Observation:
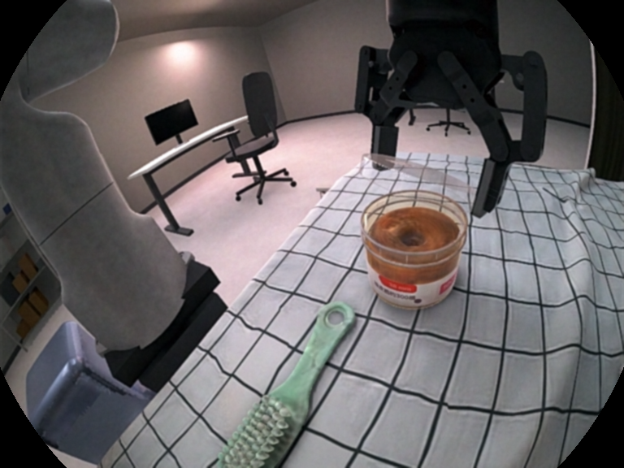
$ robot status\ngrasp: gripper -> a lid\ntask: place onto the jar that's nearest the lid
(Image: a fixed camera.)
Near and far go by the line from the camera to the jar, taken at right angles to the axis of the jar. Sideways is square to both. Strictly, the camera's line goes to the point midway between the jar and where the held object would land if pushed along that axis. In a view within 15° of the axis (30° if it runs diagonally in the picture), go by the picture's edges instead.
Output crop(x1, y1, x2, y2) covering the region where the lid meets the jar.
crop(300, 120, 500, 320)
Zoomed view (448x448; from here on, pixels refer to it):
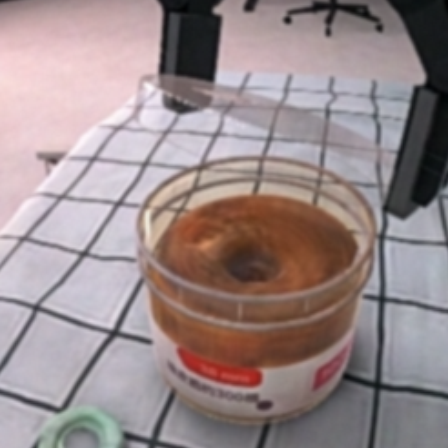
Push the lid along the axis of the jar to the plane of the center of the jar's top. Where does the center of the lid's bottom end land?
[263, 209]
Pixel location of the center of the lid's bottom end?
[262, 147]
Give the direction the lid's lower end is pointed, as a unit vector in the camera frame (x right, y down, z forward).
[-0.15, 0.87, 0.47]
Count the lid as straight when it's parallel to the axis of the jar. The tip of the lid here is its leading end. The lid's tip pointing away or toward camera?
toward
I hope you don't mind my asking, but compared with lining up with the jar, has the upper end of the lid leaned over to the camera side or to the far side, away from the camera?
Far side
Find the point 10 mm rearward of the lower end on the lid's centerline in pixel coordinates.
[271, 117]
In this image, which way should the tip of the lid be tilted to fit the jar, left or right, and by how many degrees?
Right, 18.5 degrees
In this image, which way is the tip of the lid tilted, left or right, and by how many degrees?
Left, 18.5 degrees
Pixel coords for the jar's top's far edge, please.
[255, 154]
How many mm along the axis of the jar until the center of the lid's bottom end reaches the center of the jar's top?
23.0 mm
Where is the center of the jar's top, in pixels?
[255, 213]
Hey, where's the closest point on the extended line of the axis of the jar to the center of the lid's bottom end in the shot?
[254, 151]
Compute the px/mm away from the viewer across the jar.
1.7
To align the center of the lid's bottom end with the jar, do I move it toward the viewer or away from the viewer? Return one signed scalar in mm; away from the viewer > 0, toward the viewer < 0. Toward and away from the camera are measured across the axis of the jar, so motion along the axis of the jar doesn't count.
-2.4
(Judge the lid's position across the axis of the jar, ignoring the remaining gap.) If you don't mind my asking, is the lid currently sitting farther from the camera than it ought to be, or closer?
farther
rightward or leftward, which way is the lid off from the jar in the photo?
rightward
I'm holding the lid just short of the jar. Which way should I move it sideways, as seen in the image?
Left.
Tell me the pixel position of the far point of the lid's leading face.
[251, 123]
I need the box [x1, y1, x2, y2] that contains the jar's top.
[133, 154, 376, 300]
